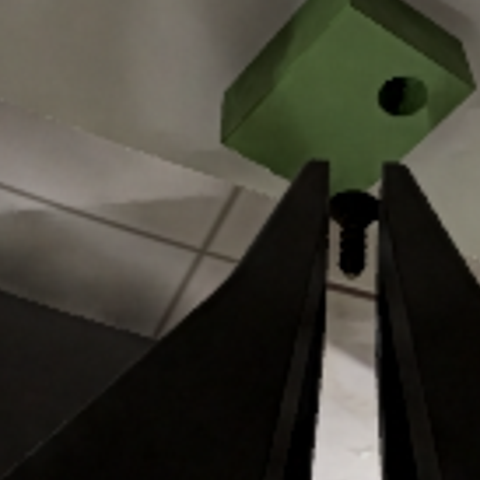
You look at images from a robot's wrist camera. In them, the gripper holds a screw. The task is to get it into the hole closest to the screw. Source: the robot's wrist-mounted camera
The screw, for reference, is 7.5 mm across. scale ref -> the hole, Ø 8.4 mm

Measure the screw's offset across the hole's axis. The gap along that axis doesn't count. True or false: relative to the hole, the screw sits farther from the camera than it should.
False
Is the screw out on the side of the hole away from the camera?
No
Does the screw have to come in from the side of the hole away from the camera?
No
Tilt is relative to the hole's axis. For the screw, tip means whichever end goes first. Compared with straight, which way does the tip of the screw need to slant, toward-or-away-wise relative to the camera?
Away from the camera
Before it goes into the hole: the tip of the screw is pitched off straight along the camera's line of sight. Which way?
Toward the lens
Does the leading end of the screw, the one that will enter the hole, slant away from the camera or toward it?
toward
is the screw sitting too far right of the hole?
no
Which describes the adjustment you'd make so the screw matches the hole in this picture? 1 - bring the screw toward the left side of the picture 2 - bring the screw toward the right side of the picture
2
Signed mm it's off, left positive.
9.8 mm
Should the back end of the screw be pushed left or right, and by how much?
Right, 7°
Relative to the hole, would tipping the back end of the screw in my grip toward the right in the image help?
Yes
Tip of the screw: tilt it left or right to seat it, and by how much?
Left by 7°
